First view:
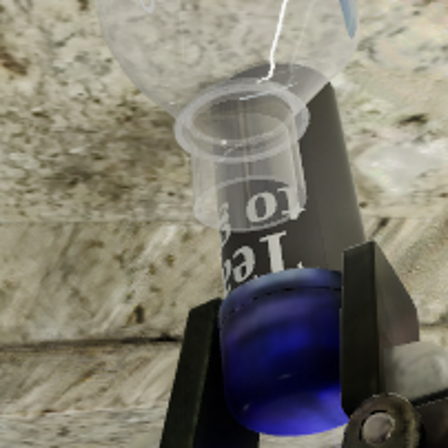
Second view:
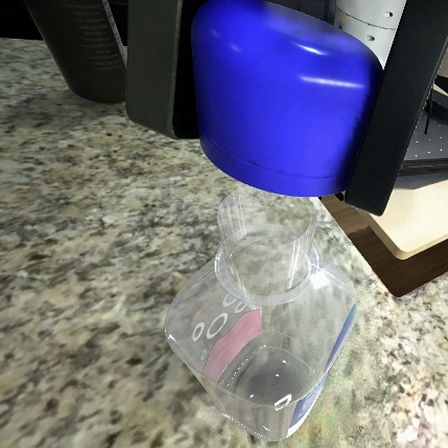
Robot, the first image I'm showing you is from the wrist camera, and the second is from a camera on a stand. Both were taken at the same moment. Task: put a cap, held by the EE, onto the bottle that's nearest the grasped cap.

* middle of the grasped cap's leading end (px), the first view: (294,306)
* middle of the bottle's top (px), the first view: (250,205)
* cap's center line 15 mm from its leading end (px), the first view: (302,381)
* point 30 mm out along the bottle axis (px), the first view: (266,342)
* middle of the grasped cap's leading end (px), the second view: (289,150)
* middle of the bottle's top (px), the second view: (269,214)
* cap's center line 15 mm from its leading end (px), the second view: (298,67)
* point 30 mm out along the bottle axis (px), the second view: (268,102)
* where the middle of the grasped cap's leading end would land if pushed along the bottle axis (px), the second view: (285,229)
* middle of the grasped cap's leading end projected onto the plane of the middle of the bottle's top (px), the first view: (279,201)
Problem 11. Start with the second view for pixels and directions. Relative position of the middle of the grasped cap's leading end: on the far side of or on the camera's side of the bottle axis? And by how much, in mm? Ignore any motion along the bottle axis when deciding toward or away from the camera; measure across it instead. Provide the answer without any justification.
5.0 mm to the camera's side
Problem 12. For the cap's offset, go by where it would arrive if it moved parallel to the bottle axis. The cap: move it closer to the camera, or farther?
Farther
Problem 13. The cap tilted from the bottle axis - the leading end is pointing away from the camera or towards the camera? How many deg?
5° towards
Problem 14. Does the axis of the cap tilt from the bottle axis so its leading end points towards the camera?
yes
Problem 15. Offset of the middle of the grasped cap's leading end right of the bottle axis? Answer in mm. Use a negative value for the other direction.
+4.0
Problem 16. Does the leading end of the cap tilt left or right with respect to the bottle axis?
left
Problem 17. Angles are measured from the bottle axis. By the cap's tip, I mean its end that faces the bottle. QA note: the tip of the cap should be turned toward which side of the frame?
Right
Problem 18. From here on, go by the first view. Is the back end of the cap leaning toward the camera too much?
Yes
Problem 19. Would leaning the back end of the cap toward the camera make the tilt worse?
Yes
